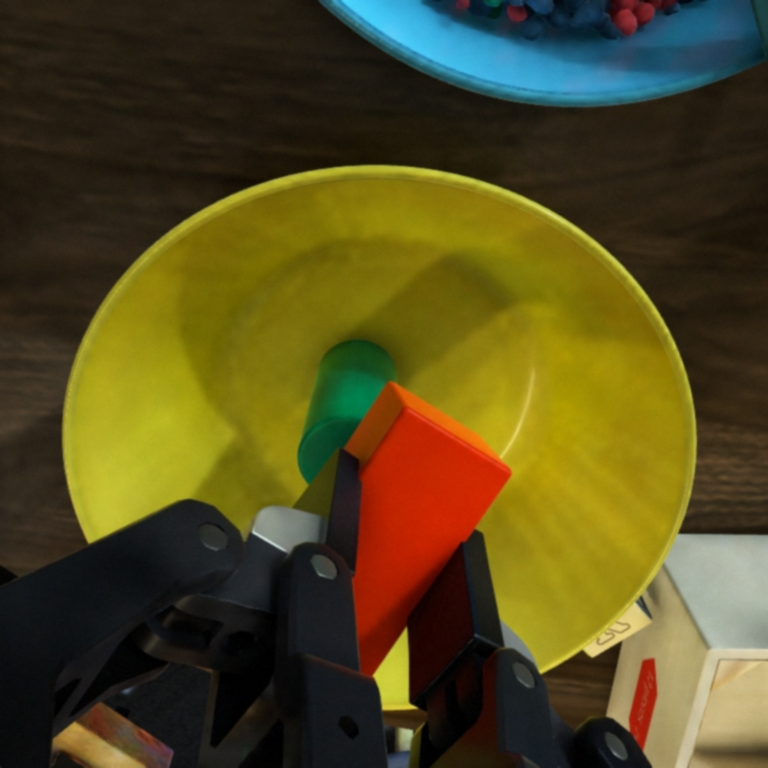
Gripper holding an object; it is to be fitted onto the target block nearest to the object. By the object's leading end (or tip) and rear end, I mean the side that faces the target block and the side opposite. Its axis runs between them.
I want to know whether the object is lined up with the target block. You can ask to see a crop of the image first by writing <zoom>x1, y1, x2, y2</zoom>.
<zoom>190, 310, 510, 630</zoom>
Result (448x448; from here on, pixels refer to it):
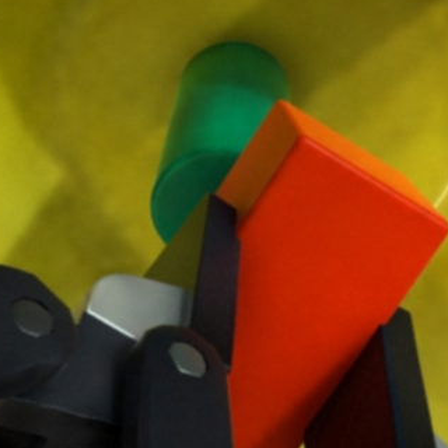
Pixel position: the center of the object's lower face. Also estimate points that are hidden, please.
(253, 269)
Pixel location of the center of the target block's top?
(221, 212)
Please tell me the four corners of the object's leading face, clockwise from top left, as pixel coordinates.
(277, 94), (406, 175), (232, 431), (101, 363)
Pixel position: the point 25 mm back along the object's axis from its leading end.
(270, 329)
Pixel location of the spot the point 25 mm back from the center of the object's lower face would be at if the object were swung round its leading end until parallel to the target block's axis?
(249, 360)
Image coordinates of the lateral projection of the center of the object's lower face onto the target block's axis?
(216, 256)
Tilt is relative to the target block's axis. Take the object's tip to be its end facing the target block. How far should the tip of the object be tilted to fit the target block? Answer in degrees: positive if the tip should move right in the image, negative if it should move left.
+7°
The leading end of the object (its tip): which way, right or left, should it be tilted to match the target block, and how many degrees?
Right, 7°
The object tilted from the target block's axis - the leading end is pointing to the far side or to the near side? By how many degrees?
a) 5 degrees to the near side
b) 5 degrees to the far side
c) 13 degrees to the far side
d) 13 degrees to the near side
c
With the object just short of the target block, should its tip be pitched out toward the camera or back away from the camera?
Out toward the camera
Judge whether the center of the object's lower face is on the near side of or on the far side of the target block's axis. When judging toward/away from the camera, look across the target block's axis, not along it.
far side
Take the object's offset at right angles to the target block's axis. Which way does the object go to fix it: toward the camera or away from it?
Toward the camera, 2 mm.
